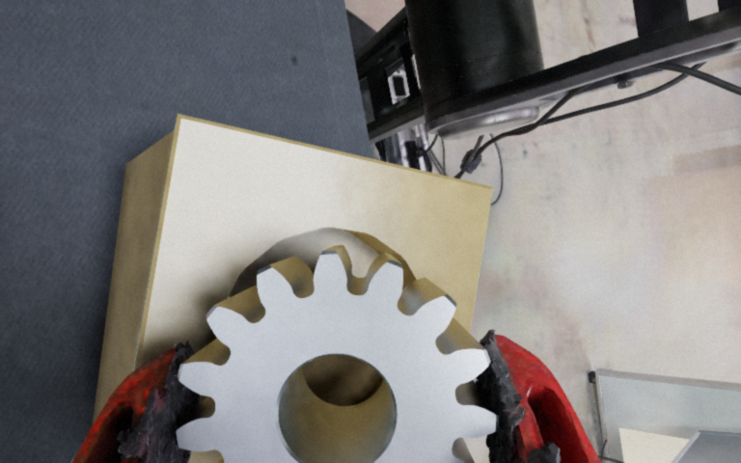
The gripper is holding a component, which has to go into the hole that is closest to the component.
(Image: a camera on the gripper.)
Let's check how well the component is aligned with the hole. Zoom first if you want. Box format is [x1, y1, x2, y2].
[70, 23, 510, 463]
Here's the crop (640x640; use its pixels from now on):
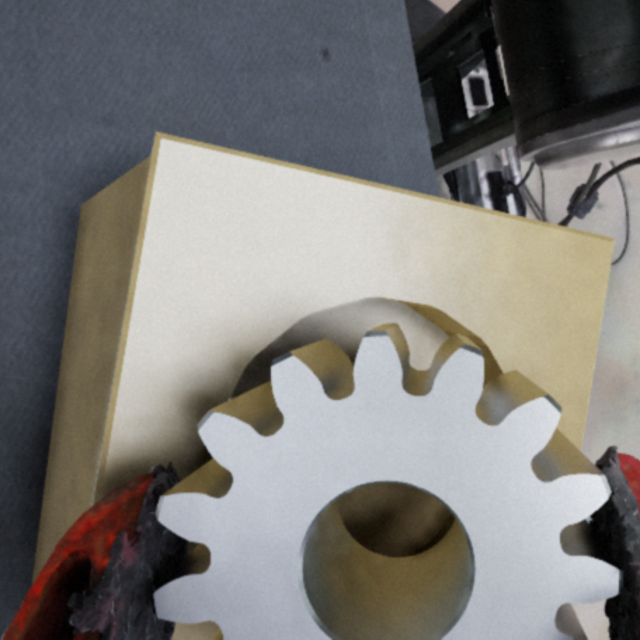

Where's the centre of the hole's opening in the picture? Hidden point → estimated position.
[378, 460]

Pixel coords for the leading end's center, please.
[398, 495]

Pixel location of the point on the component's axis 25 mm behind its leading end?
[386, 568]

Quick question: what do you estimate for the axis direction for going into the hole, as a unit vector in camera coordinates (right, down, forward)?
[-0.39, -0.05, 0.92]

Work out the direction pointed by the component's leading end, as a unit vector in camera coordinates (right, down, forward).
[-0.01, 0.00, 1.00]

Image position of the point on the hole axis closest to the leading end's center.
[401, 477]

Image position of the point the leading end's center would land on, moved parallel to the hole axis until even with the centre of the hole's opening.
[376, 476]

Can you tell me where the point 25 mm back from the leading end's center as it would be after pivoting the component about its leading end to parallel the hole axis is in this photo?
[491, 573]

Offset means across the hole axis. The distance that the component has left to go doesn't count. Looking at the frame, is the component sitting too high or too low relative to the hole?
Too low

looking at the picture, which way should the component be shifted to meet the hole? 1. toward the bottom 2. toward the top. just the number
2

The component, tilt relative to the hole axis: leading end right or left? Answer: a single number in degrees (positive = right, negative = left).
22

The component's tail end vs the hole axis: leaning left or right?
left

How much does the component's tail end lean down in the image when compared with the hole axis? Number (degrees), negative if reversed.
-3
